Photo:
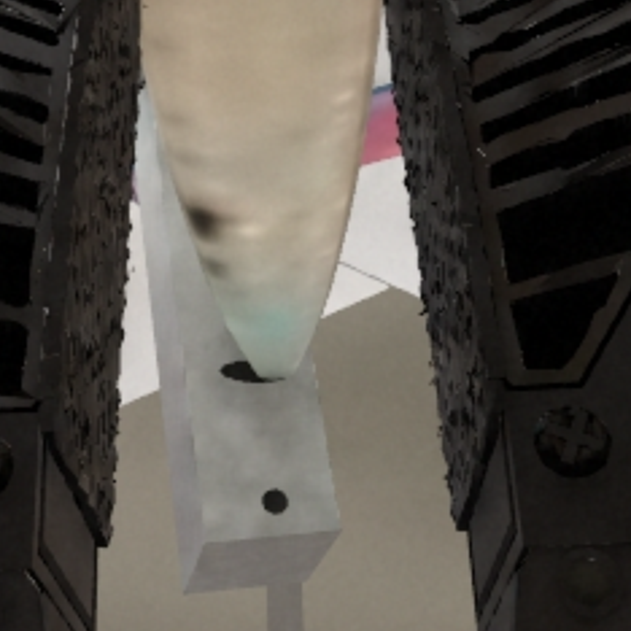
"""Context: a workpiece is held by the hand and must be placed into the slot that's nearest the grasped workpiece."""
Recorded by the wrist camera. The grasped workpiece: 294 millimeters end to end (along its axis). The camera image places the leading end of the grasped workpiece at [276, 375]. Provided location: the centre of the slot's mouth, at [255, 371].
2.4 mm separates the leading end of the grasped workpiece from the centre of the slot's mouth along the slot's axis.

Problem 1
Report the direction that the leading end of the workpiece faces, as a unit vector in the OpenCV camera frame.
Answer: [0.01, 0.48, 0.88]
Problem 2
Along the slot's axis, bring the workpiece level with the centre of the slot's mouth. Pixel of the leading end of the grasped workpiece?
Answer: [274, 380]
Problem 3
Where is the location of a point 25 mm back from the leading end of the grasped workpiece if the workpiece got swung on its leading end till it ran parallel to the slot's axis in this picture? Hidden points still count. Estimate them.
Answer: [301, 315]
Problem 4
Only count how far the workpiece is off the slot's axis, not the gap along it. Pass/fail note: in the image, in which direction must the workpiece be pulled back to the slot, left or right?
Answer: Left
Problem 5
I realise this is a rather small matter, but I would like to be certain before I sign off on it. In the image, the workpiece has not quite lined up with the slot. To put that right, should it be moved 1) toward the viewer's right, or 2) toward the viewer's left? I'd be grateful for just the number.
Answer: 2
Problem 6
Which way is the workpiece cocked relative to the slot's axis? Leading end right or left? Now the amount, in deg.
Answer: right, 10 degrees
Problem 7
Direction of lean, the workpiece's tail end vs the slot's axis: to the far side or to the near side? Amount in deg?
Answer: near side, 4 degrees
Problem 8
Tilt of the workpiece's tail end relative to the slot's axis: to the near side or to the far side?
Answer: near side
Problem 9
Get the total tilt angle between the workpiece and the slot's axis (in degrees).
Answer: 10 degrees
